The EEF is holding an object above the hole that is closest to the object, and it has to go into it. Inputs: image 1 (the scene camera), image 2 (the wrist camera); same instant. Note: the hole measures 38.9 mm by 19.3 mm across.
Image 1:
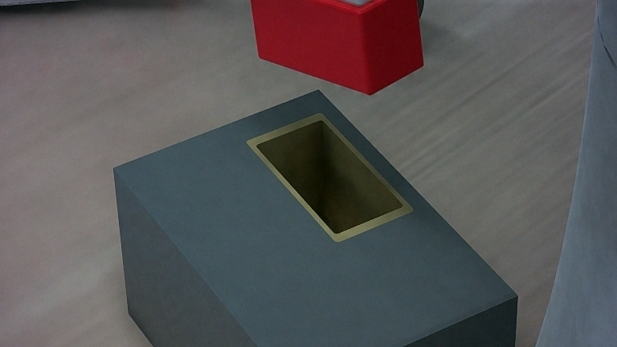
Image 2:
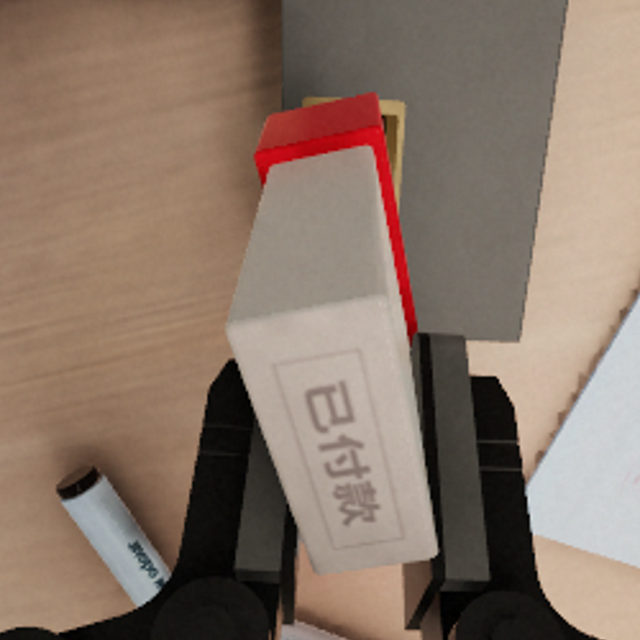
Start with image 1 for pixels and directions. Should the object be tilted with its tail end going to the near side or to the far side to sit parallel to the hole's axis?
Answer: near side

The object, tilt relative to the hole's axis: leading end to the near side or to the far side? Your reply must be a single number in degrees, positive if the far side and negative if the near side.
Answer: -13

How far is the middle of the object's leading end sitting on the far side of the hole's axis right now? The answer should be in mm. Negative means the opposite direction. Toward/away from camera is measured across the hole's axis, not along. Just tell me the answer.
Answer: -1

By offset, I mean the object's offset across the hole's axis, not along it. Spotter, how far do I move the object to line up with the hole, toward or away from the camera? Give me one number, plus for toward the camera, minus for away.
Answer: -1 mm

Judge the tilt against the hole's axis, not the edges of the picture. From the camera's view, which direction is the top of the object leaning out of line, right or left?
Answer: Left

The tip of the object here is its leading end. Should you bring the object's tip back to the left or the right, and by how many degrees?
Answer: The left, 6°

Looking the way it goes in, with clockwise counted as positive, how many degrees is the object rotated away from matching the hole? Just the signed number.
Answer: -14

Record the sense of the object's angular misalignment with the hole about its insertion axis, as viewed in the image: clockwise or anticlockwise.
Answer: anticlockwise
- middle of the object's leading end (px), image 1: [340, 62]
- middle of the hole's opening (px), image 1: [328, 175]
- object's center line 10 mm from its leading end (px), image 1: [335, 24]
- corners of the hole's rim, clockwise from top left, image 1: [255, 145], [321, 119], [404, 206], [335, 234]
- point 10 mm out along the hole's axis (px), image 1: [327, 143]
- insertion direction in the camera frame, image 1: [0.02, 0.76, 0.65]
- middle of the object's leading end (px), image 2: [345, 214]
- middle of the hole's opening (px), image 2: [350, 206]
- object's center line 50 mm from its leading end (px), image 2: [345, 371]
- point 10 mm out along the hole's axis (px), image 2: [352, 211]
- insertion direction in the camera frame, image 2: [-0.05, -0.39, 0.92]
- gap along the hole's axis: 36 mm
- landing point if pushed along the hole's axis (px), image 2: [340, 193]
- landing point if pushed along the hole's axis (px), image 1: [341, 178]

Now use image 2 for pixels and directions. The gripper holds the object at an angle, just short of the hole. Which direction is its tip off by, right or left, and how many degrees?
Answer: Right, 2 degrees

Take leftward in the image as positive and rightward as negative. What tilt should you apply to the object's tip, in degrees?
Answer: 2°
